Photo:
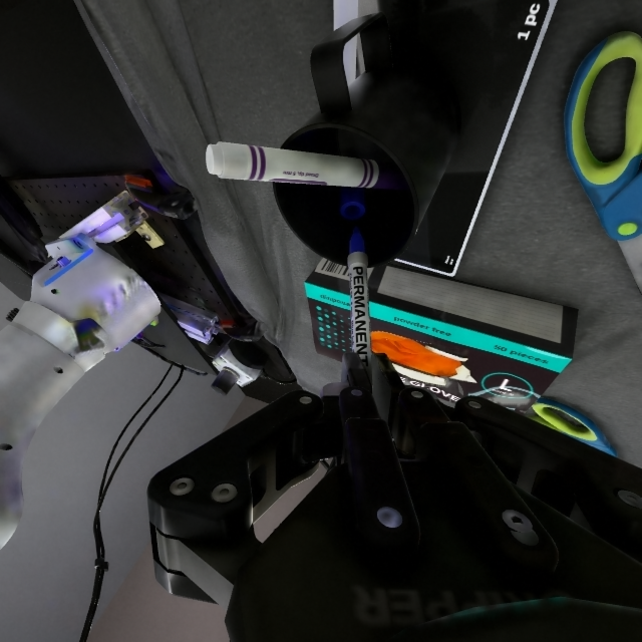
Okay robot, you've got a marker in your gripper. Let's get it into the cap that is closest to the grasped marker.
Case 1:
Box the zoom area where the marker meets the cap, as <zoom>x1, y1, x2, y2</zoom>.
<zoom>310, 160, 420, 270</zoom>
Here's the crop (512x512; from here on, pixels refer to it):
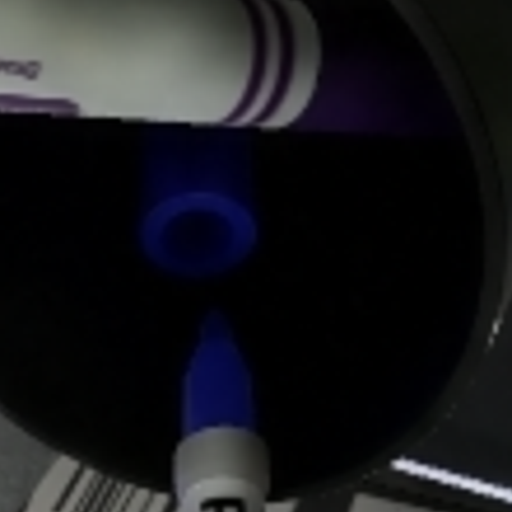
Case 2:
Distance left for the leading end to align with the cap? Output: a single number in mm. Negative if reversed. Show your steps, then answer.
Leading end at x=214, y=311, cap at x=197, y=237
Gap along the axis ≈ 15.7 mm
Pushed straight in, it lands at x=212, y=220
Its miss has a component of 15.2 px right
Scale that way ≈ 7.43 px/mm
Offset = 15.2 / 7.43 = 2.0 mm
Answer: 2.0
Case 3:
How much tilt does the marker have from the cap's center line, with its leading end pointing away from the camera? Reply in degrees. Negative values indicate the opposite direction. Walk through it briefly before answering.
If it were straight, the marker would be seen about 49° from end-on
It's seen about 48° from end-on
Its rear end leans 49 - 48 = 1° towards the camera, so its leading end points away from the camera
Answer: 1
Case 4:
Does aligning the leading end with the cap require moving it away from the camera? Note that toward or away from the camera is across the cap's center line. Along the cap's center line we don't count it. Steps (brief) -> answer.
Leading end at x=214, y=311, cap at x=197, y=237
Gap along the axis ≈ 15.7 mm
Pushed straight in, it lands at x=212, y=220
Its miss has a component of 16.0 px towards the camera
Scale that way ≈ 5.43 px/mm
Offset = 16.0 / 5.43 = 2.9 mm
Answer: yes
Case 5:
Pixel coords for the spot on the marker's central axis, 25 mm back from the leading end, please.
x=221, y=469
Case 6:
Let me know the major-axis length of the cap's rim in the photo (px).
70 px
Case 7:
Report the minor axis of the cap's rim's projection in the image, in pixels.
51 px
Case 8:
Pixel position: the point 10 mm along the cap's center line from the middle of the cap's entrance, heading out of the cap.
x=198, y=294
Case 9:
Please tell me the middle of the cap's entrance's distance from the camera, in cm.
23.4 cm
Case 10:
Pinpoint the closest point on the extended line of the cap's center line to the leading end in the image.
x=199, y=327
